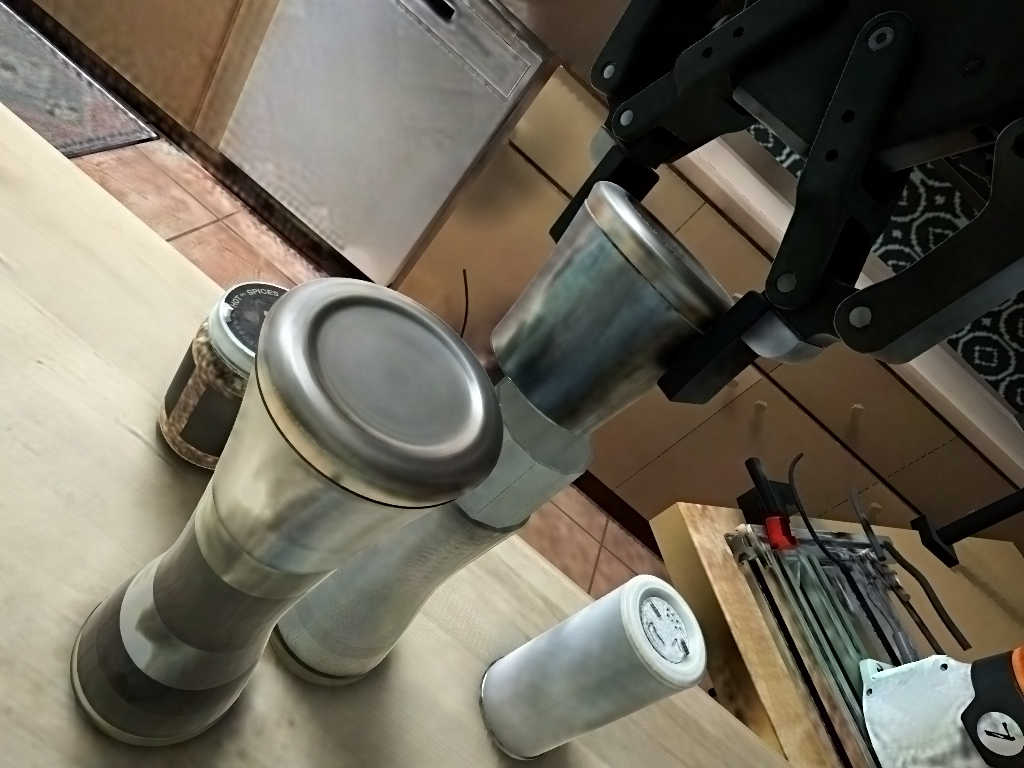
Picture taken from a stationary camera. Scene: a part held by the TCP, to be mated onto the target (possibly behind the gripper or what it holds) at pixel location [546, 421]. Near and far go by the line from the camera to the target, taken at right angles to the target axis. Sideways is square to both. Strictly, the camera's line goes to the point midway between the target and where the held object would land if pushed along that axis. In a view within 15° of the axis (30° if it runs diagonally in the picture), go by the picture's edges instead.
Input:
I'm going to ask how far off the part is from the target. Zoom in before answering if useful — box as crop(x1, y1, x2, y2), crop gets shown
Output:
crop(460, 200, 790, 530)
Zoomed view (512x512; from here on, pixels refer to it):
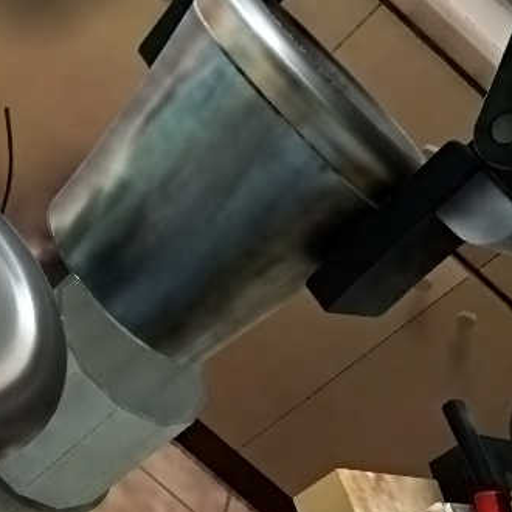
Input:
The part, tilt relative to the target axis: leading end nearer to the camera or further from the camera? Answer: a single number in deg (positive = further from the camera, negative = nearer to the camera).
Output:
-11
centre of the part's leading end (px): [129, 279]
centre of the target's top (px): [134, 343]
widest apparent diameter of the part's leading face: 221 px
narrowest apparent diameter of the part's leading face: 77 px
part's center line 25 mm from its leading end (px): [210, 202]
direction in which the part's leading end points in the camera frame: [-0.66, 0.64, 0.38]
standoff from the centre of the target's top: 8.2 mm
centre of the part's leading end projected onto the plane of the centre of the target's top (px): [106, 300]
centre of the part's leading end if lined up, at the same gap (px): [157, 322]
